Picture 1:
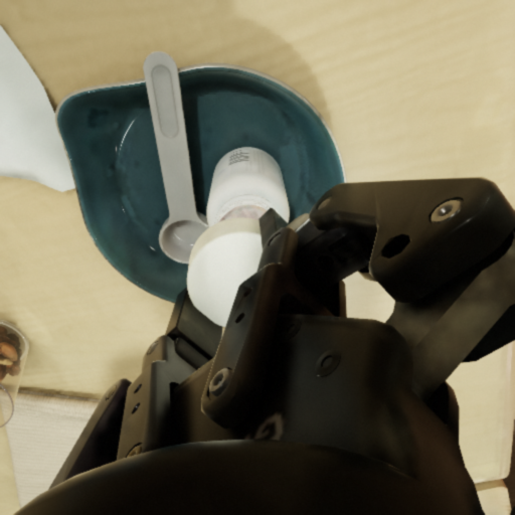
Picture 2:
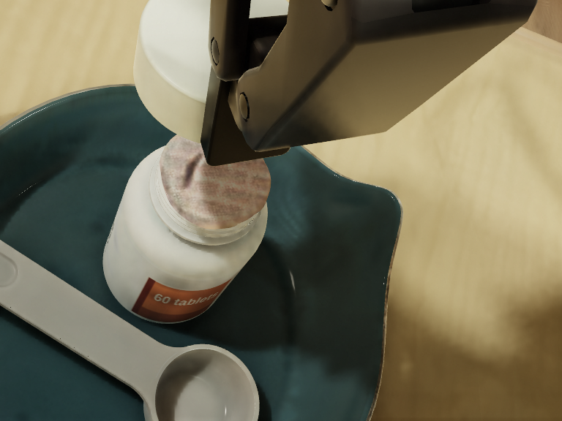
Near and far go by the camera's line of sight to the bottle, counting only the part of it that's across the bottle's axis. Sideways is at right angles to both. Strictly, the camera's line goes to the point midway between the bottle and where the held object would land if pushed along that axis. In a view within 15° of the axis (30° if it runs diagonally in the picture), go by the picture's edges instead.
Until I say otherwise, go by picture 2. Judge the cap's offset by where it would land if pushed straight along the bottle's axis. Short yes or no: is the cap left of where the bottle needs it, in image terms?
Yes

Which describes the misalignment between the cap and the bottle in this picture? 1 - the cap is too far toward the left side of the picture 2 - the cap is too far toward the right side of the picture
1

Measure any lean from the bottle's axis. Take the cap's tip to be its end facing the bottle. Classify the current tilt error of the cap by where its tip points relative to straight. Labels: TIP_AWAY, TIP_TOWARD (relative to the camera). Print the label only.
TIP_TOWARD

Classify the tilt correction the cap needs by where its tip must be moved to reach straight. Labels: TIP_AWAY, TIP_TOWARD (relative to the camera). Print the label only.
TIP_AWAY

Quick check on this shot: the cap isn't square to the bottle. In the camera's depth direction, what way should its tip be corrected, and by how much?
Away from the camera, 4°

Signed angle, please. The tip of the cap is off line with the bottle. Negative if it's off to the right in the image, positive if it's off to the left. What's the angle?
-7°

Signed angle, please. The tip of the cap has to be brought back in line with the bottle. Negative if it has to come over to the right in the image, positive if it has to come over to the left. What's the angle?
7°
